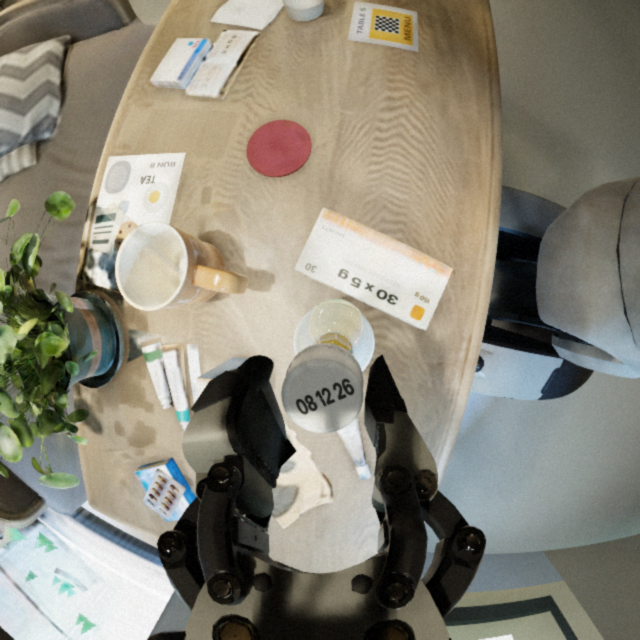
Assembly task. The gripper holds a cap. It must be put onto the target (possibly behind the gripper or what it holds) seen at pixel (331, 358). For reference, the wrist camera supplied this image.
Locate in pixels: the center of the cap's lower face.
[324, 379]

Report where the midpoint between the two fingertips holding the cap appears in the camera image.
[324, 372]

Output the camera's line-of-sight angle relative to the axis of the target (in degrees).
12

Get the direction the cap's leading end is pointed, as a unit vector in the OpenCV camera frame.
[0.07, -0.15, 0.99]

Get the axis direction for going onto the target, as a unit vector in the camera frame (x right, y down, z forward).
[0.06, -0.09, 0.99]

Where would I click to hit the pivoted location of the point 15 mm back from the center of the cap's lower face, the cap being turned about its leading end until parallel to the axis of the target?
[323, 389]

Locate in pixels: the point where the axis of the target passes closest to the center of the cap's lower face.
[328, 386]

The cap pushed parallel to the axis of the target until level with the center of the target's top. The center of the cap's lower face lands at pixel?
[329, 353]

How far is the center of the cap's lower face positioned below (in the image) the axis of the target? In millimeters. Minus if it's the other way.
-3.1

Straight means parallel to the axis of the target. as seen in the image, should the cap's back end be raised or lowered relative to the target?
it should be raised.

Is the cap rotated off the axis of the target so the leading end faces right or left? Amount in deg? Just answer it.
1° right
